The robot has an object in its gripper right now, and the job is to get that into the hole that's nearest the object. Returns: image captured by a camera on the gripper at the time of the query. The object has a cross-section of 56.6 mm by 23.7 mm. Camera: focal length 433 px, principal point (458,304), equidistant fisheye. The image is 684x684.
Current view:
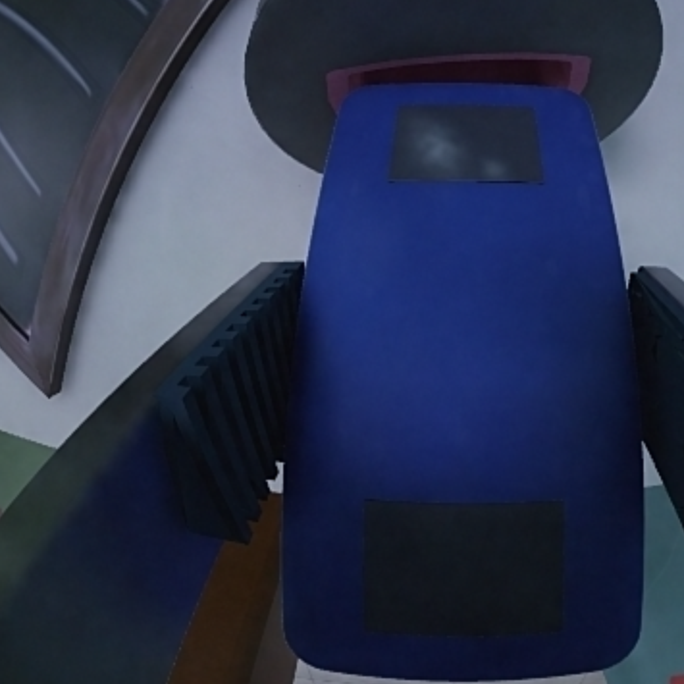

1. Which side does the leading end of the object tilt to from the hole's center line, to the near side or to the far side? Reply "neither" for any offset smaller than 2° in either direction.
far side
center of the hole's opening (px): (460,94)
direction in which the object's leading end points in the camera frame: [0.01, -0.93, 0.36]
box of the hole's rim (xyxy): [346, 59, 571, 131]
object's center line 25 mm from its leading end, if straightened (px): (480,202)

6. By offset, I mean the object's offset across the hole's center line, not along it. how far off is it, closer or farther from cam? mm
closer, 4.2 mm

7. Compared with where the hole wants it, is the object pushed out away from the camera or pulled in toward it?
Pulled in
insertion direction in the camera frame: [-0.12, -0.96, 0.24]
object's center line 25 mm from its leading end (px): (465,195)

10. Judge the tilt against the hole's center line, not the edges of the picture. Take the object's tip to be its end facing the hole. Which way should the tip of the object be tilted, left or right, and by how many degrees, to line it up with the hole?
Left, 7 degrees

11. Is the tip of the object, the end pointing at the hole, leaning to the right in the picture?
Yes
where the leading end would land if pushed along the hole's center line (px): (460,83)
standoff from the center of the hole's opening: 9.9 mm
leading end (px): (465,112)
